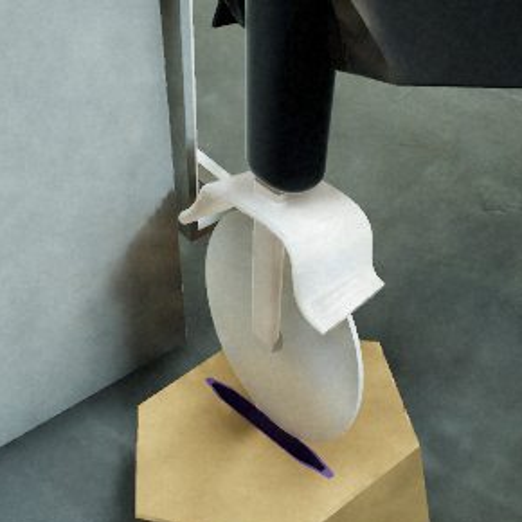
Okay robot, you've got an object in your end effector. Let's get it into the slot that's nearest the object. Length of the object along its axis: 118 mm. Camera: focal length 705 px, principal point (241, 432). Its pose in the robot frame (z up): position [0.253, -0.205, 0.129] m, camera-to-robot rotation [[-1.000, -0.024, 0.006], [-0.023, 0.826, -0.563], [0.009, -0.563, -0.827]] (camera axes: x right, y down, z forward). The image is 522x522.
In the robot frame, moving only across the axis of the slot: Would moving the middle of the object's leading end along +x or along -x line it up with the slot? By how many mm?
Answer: 2 mm +x
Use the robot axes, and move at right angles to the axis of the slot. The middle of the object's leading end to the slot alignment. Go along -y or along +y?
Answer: -y
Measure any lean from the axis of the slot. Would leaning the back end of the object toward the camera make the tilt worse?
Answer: Yes
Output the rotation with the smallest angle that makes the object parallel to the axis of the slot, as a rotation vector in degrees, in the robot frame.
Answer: [1, 15, 3]
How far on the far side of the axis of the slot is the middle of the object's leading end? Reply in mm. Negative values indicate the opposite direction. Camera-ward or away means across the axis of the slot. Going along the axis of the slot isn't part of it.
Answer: -1
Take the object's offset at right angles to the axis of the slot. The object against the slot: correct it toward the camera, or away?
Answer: away
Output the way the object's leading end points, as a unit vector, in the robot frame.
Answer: [-0.01, 0.17, -0.99]
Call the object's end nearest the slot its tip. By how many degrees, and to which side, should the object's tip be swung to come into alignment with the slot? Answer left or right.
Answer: 14.6 degrees, right
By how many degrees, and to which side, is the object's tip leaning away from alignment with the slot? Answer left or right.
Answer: 14.6 degrees, left
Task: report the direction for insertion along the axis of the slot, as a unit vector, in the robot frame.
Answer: [-0.27, 0.18, -0.95]
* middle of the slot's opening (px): (263, 422)
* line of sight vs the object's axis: 45.2°
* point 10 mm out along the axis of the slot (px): (250, 385)
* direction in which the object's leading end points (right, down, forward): [0.00, 0.70, 0.72]
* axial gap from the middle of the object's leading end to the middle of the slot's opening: 2 mm
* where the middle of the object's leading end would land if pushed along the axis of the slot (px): (273, 424)
